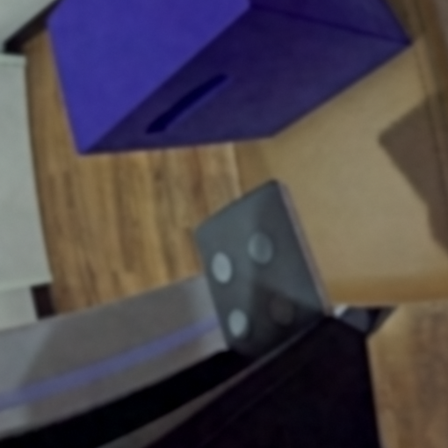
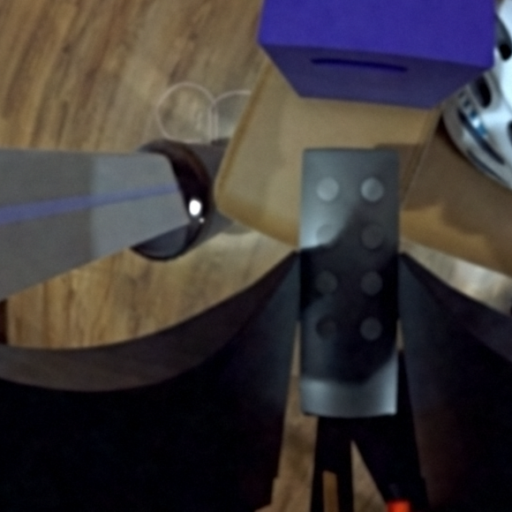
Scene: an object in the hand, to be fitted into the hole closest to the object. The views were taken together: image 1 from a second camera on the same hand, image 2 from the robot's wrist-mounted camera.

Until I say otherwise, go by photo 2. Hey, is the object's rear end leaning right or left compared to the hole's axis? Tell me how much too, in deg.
right, 4 deg
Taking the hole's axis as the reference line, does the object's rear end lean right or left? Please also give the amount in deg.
right, 4 deg
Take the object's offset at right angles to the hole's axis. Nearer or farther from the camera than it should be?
farther
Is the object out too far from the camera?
Yes
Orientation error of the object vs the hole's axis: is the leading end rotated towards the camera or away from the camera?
away
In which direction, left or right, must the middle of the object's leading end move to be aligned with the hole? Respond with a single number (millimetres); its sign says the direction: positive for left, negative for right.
0
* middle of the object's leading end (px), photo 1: (235, 206)
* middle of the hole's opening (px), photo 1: (184, 106)
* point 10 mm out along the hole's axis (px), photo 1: (197, 141)
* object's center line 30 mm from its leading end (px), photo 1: (272, 319)
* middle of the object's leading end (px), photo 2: (350, 150)
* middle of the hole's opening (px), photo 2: (359, 64)
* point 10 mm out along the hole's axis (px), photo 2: (356, 93)
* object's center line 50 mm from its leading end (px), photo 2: (348, 300)
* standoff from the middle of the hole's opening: 29 mm
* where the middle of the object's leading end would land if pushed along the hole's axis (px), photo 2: (358, 68)
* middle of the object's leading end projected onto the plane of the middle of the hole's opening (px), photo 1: (195, 106)
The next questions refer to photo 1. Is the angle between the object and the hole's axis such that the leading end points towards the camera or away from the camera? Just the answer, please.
away
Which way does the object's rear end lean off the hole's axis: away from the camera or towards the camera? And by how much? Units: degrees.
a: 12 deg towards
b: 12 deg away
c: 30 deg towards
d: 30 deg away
a
